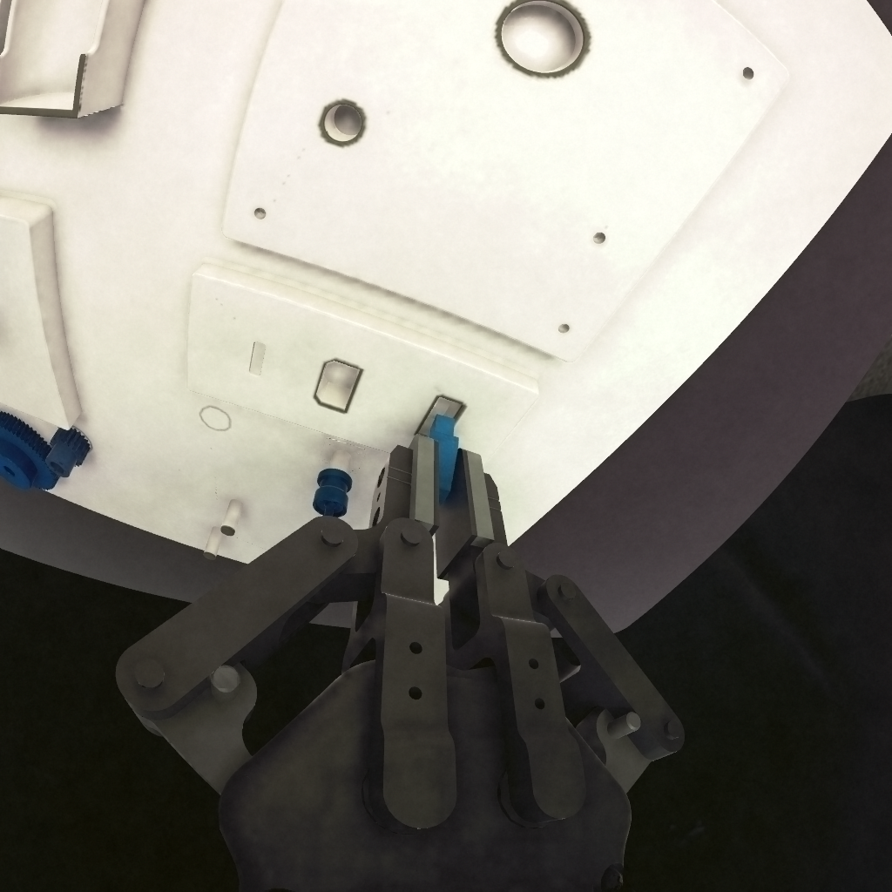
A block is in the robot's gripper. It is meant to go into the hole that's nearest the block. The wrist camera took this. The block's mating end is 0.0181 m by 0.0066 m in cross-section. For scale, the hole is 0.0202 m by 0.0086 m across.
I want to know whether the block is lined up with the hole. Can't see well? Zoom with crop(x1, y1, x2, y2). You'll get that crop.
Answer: crop(380, 360, 480, 460)
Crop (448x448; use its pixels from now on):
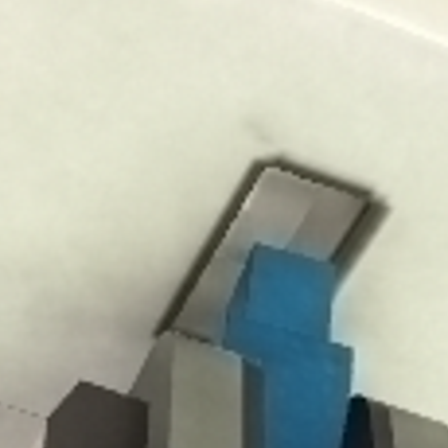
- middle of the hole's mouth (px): [265, 272]
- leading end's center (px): [262, 325]
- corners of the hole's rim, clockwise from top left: [266, 166], [372, 203], [264, 368], [166, 337]
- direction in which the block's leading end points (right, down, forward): [0.07, -0.77, 0.63]
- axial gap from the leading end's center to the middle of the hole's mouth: 3.5 mm
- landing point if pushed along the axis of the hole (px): [264, 292]
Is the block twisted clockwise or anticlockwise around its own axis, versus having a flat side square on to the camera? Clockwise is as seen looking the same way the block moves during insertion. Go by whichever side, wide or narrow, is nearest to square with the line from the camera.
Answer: clockwise
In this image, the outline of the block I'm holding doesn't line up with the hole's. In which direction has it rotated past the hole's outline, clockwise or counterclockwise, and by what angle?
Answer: Counterclockwise, 7°.
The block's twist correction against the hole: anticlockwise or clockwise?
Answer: The twist correction is clockwise.
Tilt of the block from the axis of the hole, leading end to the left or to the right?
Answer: right
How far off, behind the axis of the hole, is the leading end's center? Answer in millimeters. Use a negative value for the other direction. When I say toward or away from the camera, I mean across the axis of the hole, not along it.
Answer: +2.2
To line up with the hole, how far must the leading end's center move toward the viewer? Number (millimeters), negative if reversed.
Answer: +2.2
